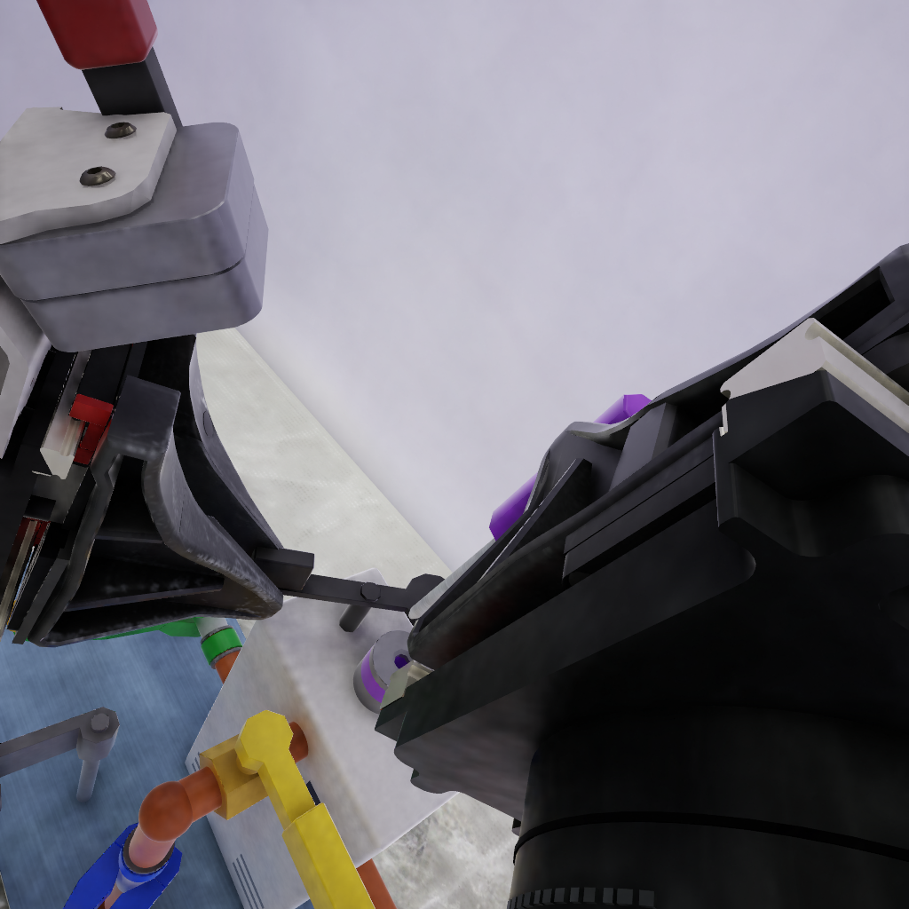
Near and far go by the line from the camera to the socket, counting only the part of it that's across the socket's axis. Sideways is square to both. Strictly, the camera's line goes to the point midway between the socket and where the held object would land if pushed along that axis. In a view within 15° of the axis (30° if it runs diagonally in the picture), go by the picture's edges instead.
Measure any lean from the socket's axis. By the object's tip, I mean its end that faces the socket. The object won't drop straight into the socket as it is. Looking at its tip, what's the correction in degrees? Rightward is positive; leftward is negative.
+7°
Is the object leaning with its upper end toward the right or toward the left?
Its upper end is leaning toward the right.
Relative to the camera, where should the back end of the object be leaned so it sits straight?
Away from the camera
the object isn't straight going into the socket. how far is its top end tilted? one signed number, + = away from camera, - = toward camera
-2°
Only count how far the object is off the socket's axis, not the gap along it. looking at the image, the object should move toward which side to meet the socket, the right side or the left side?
the right side
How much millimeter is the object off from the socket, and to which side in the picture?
9.4 mm to the left
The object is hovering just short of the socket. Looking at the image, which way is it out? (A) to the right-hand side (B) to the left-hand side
B
